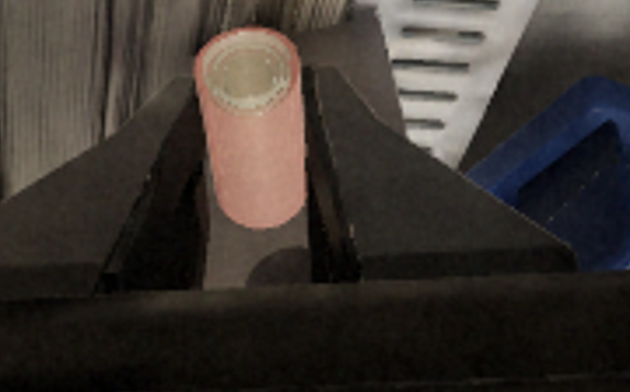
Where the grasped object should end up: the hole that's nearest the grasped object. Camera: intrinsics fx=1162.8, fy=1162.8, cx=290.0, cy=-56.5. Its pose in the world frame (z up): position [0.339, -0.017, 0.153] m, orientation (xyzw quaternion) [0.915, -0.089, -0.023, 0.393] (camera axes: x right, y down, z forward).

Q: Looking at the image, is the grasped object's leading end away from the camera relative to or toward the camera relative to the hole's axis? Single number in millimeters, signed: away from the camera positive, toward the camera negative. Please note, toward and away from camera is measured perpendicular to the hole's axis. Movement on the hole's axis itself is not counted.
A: +7.0
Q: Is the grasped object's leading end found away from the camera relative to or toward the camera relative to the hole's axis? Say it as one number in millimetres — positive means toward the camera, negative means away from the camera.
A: -7.0
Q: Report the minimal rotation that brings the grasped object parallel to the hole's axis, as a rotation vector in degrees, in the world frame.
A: [-5, 0, 8]
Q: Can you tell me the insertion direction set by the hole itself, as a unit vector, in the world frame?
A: [0.00, -1.00, 0.00]
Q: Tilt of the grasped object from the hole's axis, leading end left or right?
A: Left
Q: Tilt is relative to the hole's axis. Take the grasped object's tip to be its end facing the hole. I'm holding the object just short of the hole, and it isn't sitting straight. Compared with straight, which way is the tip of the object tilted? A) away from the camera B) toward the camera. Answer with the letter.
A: A
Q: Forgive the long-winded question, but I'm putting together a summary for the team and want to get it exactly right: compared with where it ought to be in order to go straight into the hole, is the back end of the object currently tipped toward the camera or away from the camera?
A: Toward
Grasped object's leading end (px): (262, 186)
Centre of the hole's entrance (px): (292, 291)
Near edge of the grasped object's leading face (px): (277, 226)
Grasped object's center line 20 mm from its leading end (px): (254, 123)
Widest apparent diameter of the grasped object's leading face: 92 px
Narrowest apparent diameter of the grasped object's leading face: 83 px
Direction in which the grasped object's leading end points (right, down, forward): [0.04, 0.63, 0.78]
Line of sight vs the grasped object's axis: 27 deg
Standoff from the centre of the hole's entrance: 22.9 mm
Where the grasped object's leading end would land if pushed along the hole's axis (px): (287, 254)
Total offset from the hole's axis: 7.2 mm
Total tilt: 9 deg
